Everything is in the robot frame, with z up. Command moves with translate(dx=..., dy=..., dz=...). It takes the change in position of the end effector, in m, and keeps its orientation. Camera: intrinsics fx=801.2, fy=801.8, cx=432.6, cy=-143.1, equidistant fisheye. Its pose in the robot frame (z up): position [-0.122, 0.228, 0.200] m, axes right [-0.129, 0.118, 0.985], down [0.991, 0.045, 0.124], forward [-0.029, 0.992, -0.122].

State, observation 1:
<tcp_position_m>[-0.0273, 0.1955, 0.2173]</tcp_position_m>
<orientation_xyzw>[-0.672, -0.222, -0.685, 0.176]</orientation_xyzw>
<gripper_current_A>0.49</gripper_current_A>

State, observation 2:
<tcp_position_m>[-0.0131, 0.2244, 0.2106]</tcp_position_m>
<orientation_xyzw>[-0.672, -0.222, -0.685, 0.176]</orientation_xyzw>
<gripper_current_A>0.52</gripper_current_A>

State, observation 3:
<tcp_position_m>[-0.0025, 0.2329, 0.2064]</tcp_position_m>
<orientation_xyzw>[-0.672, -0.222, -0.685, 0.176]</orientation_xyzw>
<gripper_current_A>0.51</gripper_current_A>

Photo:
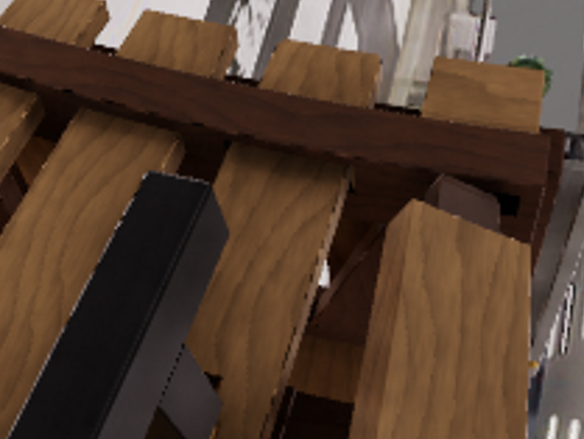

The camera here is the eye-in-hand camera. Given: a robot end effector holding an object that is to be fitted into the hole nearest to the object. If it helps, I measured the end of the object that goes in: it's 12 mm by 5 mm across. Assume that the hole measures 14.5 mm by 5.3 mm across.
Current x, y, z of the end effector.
[-0.0025, 0.2329, 0.2064]

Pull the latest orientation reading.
[-0.672, -0.222, -0.685, 0.176]

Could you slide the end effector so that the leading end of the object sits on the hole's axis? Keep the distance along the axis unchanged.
translate(dx=0.0037, dy=0.0024, dz=0.0018)
